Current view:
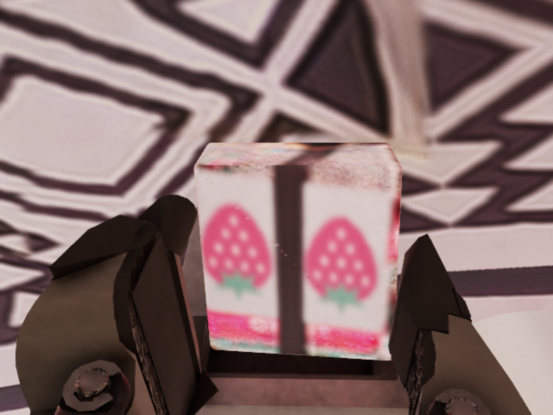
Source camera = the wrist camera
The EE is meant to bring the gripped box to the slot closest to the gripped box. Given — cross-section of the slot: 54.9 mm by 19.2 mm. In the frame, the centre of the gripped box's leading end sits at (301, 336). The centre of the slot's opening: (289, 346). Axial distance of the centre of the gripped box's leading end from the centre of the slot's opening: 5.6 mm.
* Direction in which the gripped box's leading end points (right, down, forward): [-0.03, 0.91, 0.41]
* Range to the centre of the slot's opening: 16.0 cm
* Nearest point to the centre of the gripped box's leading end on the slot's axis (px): (289, 335)
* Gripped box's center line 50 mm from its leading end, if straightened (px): (304, 211)
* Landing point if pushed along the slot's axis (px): (300, 346)

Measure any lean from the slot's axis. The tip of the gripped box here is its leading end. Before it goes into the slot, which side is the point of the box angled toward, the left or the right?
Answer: It's angled toward the left.

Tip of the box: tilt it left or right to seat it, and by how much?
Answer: Right by 2°

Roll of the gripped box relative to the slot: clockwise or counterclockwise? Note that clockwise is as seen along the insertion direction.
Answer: Clockwise

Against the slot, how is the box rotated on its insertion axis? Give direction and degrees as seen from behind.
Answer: Clockwise 2°

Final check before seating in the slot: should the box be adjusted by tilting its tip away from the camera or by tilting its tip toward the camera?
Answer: It should be adjusted by tilting its tip 16° away from the camera.

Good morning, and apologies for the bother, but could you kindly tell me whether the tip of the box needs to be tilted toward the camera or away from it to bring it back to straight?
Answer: Away

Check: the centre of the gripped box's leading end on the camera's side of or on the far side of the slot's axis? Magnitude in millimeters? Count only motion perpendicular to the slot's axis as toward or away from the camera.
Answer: Camera's side, 0.2 mm

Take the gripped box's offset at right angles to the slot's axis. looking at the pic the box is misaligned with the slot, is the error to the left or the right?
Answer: to the right

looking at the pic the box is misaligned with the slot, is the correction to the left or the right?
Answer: to the left
